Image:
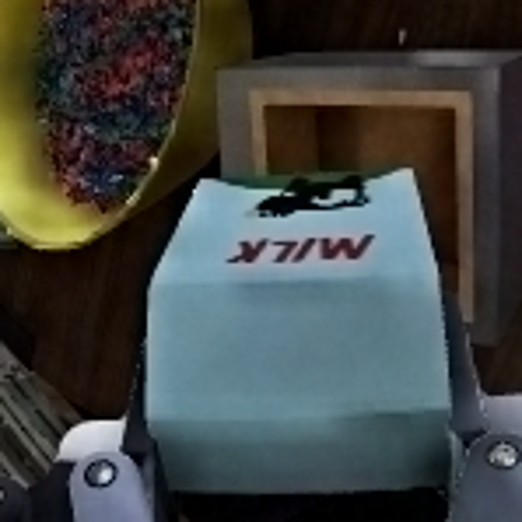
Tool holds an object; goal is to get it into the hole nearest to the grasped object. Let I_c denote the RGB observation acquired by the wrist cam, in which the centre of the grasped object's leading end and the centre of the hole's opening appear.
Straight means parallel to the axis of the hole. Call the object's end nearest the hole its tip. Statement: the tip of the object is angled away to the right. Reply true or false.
false
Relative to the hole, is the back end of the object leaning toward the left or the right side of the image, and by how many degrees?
Toward the right side, 23 degrees
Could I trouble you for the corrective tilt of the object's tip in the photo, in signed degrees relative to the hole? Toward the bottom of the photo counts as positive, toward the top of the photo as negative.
+7°
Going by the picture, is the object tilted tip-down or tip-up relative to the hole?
tip-up
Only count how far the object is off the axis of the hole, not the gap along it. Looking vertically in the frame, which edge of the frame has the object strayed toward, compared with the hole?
The bottom edge
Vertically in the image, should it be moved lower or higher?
Higher
